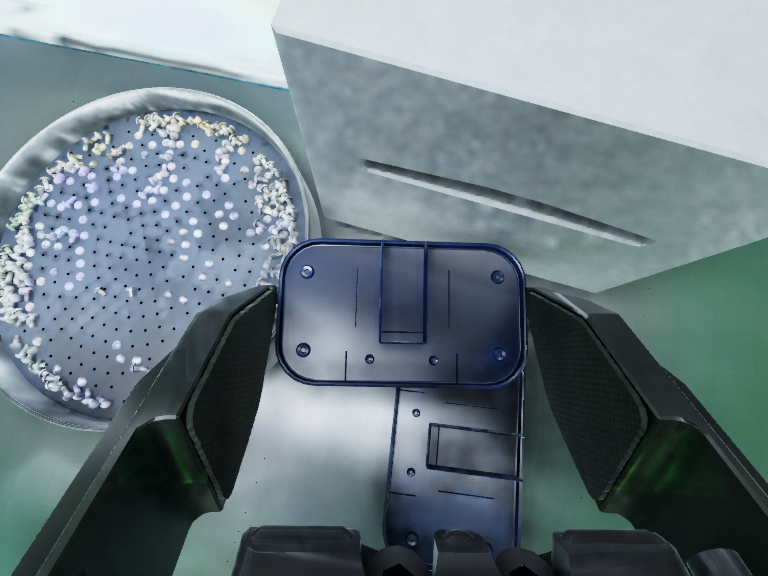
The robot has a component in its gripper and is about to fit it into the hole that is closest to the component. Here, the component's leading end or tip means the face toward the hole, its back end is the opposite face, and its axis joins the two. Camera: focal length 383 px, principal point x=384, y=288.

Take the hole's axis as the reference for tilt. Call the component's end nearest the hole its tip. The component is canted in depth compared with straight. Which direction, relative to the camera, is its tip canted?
Toward the camera
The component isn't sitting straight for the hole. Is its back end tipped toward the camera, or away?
Away
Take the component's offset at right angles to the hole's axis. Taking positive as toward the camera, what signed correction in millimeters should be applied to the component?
+20.0 mm
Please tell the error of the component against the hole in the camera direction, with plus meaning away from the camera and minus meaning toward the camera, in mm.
+20.0 mm
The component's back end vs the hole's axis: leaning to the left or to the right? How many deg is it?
right, 14°
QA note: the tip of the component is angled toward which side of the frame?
Left
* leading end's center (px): x=403, y=241
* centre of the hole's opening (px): x=505, y=201
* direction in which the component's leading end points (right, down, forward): [0.02, -0.99, 0.13]
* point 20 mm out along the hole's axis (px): x=487, y=282
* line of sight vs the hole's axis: 62°
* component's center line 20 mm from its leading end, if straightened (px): x=384, y=307
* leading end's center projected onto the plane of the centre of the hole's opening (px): x=410, y=215
